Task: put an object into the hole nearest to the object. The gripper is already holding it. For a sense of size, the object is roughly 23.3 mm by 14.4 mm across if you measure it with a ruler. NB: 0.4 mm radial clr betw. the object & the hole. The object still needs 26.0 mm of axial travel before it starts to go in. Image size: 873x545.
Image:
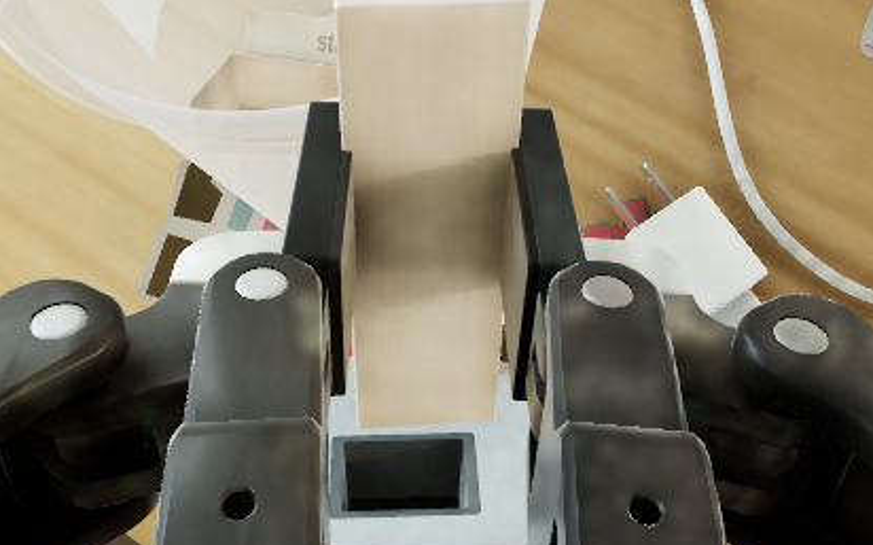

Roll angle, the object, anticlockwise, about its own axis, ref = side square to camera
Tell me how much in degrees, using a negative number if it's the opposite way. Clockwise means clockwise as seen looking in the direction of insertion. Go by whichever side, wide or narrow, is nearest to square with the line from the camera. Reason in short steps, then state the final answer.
Across its leading end, its midline runs from [355, 399] to [488, 389]
Square to the camera, that would run from [355, 393] to [489, 395]
So it's rolled about 6° anticlockwise
Answer: +6
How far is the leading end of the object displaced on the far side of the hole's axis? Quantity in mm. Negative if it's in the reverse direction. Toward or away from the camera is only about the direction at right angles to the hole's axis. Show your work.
Leading end at [422, 394], hole at [404, 474]
Gap along the axis ≈ 26.0 mm
Pushed straight in, it lands at [420, 471]
Its miss has a component of 2.4 px further from the camera
Scale that way ≈ 4.58 px/mm
Offset = 2.4 / 4.58 = 0.5 mm
Answer: +0.5
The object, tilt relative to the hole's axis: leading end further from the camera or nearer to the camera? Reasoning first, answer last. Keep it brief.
If it were straight, the object would be seen about 35° from end-on
It's seen about 42° from end-on
Its back end leans 42 - 35 = 7° further from the camera, so its leading end points nearer to the camera
Answer: nearer
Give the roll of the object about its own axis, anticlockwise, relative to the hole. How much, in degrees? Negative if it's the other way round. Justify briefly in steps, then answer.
Across its leading end, its midline runs from [355, 399] to [488, 389]
Matched to the hole, that would run from [355, 396] to [489, 392]
So it's rolled about 3° anticlockwise
Answer: +3
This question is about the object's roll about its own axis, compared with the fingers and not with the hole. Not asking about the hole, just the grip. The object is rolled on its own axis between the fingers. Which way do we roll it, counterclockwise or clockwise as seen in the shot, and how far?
Clockwise, 5°
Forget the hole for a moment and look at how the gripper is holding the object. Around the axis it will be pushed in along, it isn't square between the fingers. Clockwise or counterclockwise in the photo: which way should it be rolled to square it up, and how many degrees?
clockwise, 5 degrees
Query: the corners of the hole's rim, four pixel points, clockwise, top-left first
[342, 441], [463, 438], [468, 507], [340, 511]
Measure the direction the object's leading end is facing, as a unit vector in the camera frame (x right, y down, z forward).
[-0.02, 0.77, 0.63]
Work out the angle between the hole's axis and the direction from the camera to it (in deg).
30°
